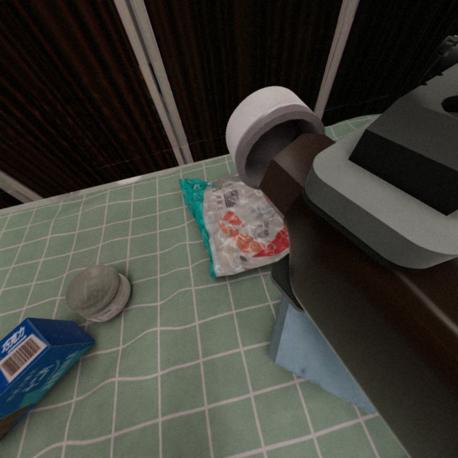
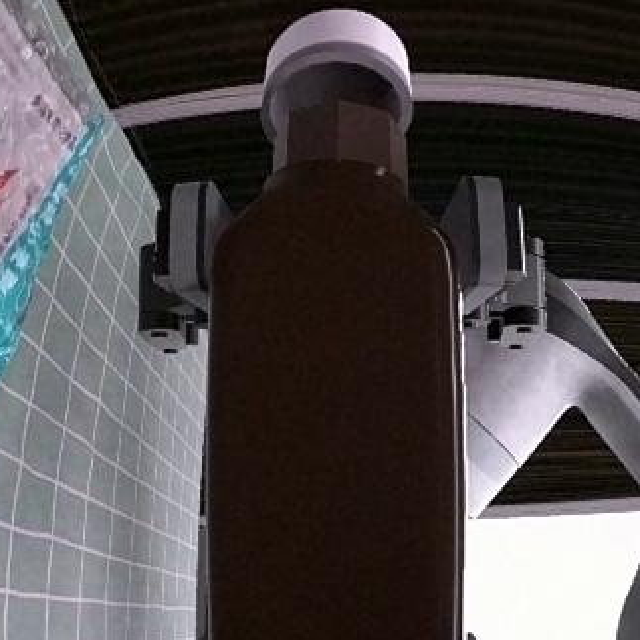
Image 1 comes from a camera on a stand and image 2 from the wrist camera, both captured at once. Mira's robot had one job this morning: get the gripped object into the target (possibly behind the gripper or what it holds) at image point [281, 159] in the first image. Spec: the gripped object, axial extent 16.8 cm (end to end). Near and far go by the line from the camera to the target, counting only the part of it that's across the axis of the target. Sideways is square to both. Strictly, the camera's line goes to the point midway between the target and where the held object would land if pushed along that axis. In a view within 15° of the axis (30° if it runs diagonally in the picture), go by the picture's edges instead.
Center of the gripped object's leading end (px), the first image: [291, 170]
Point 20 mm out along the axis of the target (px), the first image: [303, 193]
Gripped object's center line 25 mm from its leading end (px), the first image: [341, 216]
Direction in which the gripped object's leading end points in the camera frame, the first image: [-0.48, -0.74, 0.47]
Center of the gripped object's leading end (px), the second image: [340, 136]
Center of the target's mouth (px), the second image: [336, 112]
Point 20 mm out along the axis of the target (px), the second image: [337, 168]
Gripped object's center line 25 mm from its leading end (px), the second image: [340, 230]
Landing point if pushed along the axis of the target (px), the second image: [339, 113]
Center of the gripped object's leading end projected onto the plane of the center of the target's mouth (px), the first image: [282, 157]

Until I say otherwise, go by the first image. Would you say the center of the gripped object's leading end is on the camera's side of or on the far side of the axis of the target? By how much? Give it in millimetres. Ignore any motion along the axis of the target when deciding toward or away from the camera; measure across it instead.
0.4 mm to the camera's side

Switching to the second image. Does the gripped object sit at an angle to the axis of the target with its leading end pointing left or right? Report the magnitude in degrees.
1° right
